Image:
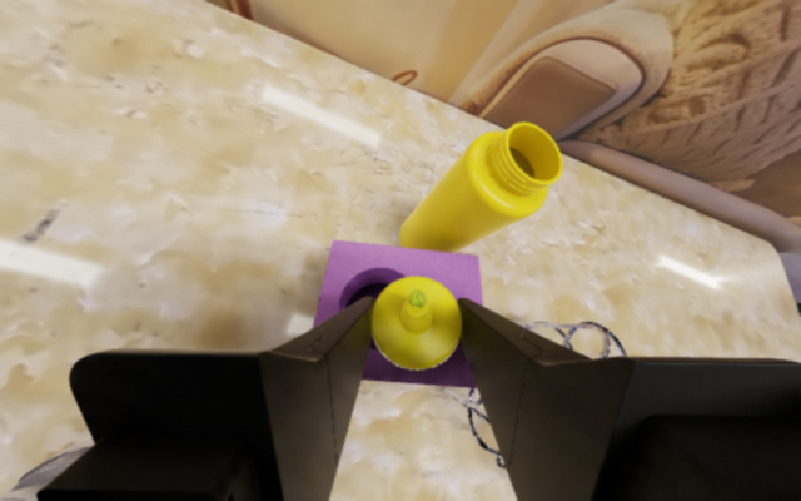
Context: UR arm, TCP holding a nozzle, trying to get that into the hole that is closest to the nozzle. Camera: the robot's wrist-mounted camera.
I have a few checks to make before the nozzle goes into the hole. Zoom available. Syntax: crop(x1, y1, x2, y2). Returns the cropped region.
crop(300, 170, 570, 440)
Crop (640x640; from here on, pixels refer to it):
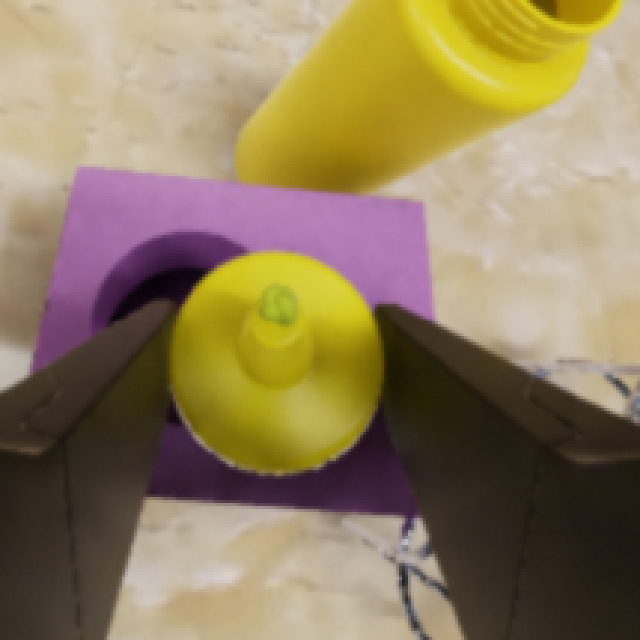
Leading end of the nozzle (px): (274, 366)
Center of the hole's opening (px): (190, 320)
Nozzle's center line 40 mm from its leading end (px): (277, 313)
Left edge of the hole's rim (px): (91, 317)
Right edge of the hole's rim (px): (286, 323)
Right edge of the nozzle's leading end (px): (374, 365)

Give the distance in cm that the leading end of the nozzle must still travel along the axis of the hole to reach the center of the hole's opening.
Can't tell exactly from nearly end-on: probably 0 to 1.3 cm. A look from the side would help.
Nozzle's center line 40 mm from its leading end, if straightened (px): (320, 309)
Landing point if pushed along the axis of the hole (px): (266, 376)

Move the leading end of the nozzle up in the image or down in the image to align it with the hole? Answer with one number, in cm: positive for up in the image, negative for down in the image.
1.2

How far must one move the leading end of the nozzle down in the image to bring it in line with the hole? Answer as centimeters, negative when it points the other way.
-1.2

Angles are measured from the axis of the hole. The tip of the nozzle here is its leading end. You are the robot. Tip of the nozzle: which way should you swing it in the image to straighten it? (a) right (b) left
b

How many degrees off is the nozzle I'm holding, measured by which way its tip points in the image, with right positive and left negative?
8°

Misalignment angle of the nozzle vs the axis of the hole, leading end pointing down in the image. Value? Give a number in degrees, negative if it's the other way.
-1

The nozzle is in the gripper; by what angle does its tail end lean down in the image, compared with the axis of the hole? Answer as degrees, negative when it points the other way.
1

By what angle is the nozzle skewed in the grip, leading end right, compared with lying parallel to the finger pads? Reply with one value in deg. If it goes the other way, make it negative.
3
